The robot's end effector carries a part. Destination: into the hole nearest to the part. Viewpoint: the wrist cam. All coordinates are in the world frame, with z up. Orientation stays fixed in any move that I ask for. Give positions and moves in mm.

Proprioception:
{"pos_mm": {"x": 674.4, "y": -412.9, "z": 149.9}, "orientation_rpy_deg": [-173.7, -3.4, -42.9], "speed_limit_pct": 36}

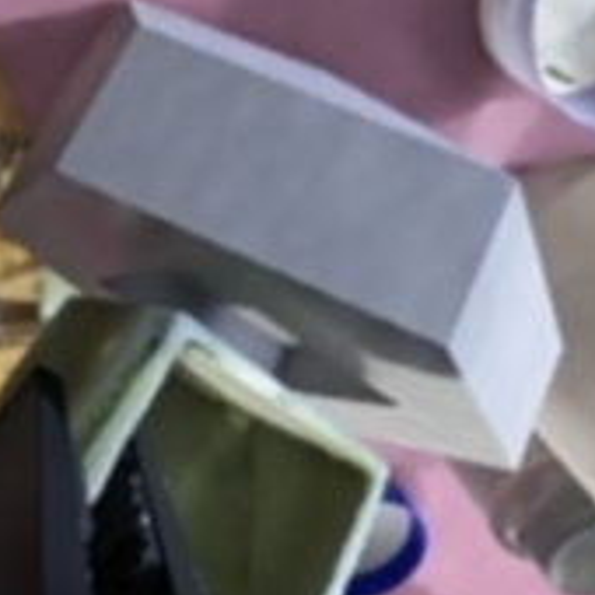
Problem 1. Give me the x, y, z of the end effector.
{"x": 674.4, "y": -412.9, "z": 149.9}
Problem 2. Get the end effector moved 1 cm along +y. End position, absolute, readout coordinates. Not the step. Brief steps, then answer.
Now at {"x": 674.4, "y": -412.9, "z": 149.9}
Move by {"x": 0.0, "y": 10.0, "z": 0.0}
x: 674.4 + 0.0 = 674.4
y: -412.9 + 10.0 = -402.9
z: 149.9 + 0.0 = 149.9
So: {"x": 674.4, "y": -402.9, "z": 149.9}
